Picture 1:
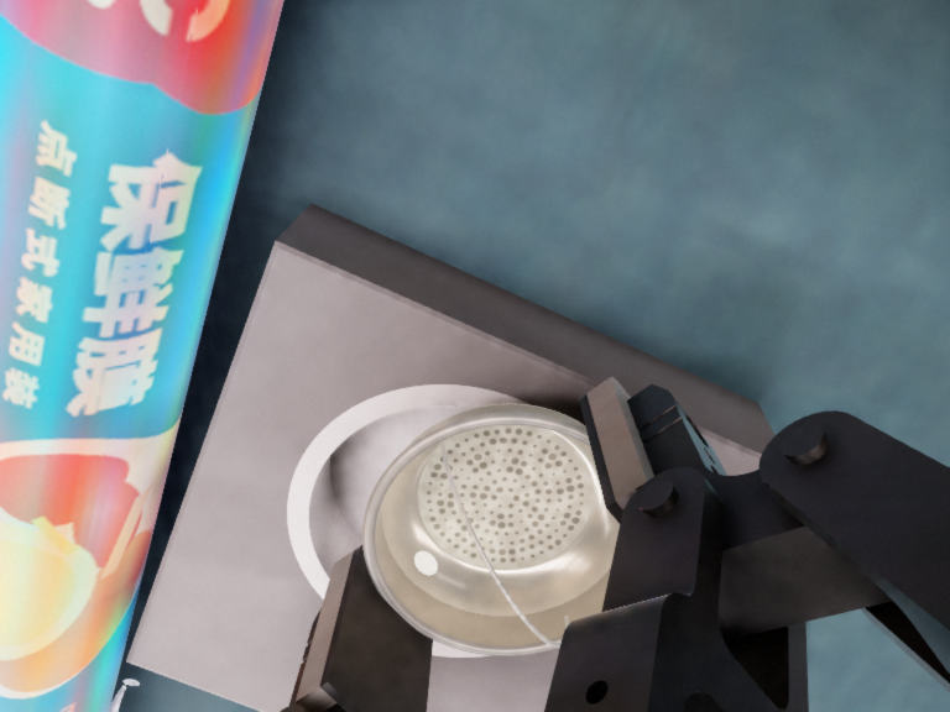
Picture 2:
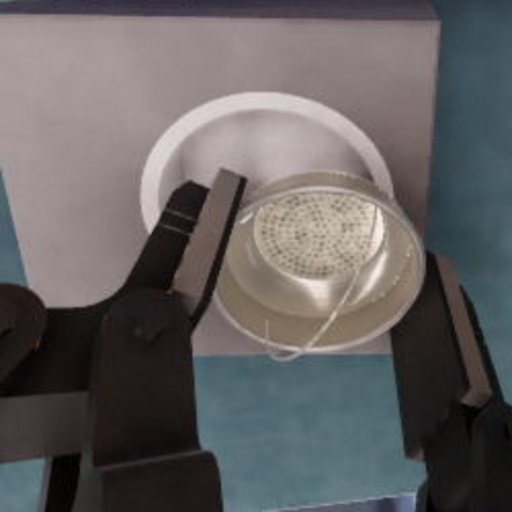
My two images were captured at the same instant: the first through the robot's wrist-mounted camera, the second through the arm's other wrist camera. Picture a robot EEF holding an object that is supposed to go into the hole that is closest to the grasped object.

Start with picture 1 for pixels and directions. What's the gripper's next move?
Swing the object's tail end 4° left, pivoting on its leading end. Move the object 10.0 mm left and 10.8 mm farther from the camera. Then guide it straight in.
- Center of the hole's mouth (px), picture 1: (450,532)
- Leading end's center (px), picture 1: (505,497)
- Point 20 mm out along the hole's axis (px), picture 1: (440,600)
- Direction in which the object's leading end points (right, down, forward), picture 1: [0.00, -0.40, 0.92]
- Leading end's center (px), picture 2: (320,230)
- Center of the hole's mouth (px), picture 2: (269,208)
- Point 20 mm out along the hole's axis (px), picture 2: (252,264)
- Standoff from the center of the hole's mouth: 1.4 mm
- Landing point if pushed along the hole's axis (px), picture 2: (320,226)
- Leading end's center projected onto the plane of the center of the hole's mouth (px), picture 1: (506,492)
